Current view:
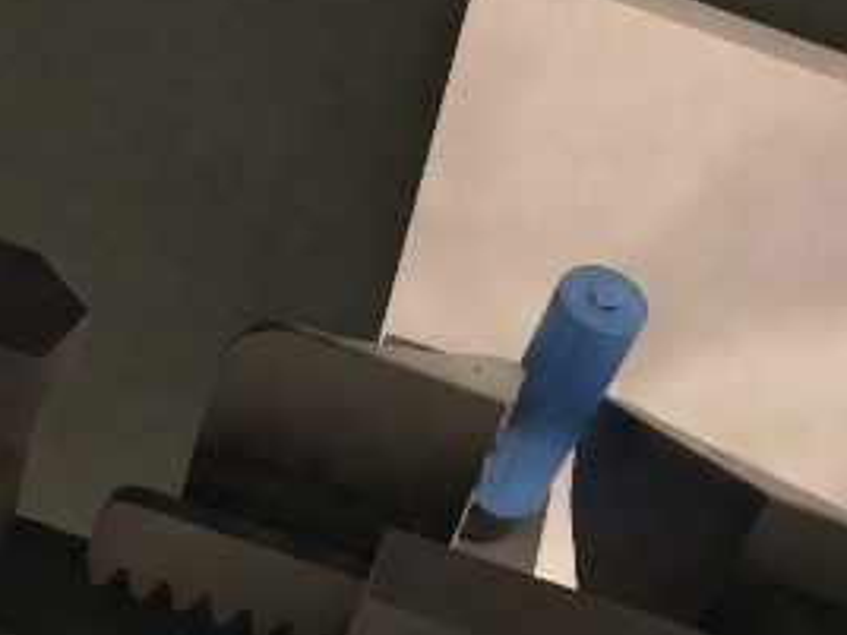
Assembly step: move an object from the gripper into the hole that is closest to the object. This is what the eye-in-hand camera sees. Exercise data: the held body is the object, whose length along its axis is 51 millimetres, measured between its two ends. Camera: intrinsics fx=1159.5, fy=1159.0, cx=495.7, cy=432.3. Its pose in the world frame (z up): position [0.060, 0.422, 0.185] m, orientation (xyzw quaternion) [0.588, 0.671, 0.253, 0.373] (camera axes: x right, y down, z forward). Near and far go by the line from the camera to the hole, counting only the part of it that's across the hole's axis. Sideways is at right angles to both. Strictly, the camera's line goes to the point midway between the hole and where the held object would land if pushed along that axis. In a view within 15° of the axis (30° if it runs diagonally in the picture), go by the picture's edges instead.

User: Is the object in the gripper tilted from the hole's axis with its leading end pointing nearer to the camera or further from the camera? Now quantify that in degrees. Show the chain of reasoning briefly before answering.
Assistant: If it were straight, the object would be seen about 35° from end-on
It's seen about 40° from end-on
Its tail end leans 40 - 35 = 5° further from the camera, so its leading end points nearer to the camera
Final answer: 5° nearer

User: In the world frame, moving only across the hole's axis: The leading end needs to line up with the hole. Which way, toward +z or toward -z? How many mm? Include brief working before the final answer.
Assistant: Move to the right ≈ -2.7 mm, along [0.23, 0.96, 0.18]
Move further from the camera ≈ -0.4 mm, along [0.04, 0.17, -0.98]
z: -2.7 × 0.18 + -0.4 × -0.98 = -0.1 mm
Final answer: 0.1 mm -z

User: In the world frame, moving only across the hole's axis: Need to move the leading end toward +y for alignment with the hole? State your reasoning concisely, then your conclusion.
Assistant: Move to the right ≈ -2.7 mm, along [0.23, 0.96, 0.18]
Move further from the camera ≈ -0.4 mm, along [0.04, 0.17, -0.98]
y: -2.7 × 0.96 + -0.4 × 0.17 = -2.7 mm
Final answer: no

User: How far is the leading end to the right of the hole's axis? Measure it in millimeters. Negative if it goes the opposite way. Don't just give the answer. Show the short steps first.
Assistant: Leading end at (503, 486), hole at (478, 504)
Gap along the axis ≈ 8.4 mm
Pushed straight in, it lands at (491, 509)
Its miss has a component of 14.6 px to the right
Scale that way ≈ 5.35 px/mm
Offset = 14.6 / 5.35 = 2.7 mm
Final answer: 2.7

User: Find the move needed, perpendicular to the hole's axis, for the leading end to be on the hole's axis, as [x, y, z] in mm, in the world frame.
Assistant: [-0.6, -2.7, -0.1]

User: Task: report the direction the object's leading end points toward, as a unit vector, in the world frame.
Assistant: [0.96, -0.26, 0.09]

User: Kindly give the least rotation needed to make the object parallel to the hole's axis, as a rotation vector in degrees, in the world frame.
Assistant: [1, 5, 2]
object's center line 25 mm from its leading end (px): (548, 401)
